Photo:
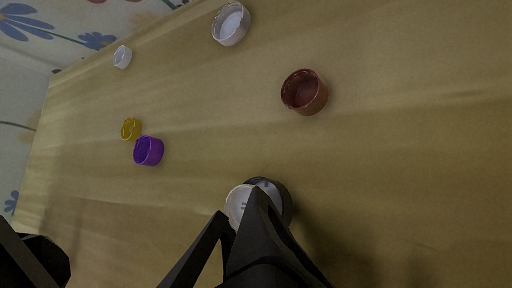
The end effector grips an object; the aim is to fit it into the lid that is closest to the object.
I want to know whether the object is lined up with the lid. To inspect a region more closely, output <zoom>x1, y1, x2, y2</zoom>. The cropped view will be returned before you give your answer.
<zoom>210, 150, 330, 270</zoom>
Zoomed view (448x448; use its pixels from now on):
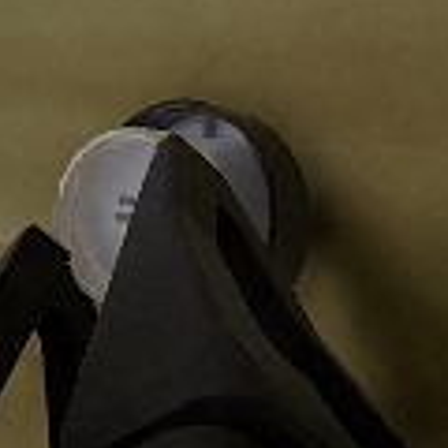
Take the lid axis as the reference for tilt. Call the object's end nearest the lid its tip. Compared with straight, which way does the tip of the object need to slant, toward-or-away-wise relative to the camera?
Toward the camera
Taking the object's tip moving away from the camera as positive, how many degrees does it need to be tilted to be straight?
-9°
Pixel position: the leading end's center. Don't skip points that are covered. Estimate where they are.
[157, 216]
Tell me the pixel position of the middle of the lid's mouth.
[173, 216]
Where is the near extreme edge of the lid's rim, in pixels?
[270, 223]
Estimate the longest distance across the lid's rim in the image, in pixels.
230 px
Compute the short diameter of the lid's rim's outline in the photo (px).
181 px
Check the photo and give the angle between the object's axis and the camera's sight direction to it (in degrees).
27 degrees
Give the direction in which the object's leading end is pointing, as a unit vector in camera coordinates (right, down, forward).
[0.45, 0.19, 0.87]
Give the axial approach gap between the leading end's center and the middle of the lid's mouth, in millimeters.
4.9 mm
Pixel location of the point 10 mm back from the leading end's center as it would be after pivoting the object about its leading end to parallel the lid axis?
[122, 214]
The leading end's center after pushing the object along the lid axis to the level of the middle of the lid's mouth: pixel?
[173, 217]
